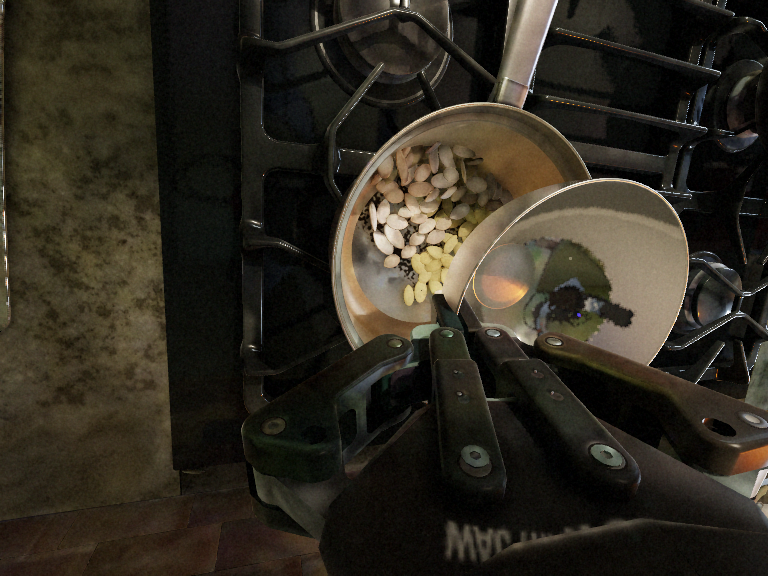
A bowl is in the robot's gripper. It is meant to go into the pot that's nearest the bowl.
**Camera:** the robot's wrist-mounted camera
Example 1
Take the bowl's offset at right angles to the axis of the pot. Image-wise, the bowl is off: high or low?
Low
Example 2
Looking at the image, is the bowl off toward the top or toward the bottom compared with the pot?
It's off toward the bottom of the image.
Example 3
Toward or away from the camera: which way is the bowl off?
Away from the camera
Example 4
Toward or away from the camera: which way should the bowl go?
Toward the camera
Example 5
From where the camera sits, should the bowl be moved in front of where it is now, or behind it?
in front
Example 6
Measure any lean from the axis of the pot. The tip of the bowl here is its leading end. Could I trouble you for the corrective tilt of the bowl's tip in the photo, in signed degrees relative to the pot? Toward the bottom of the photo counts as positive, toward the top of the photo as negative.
+8.1°
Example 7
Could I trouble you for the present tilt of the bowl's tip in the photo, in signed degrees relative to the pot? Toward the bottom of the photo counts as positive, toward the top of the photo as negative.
-8.1°
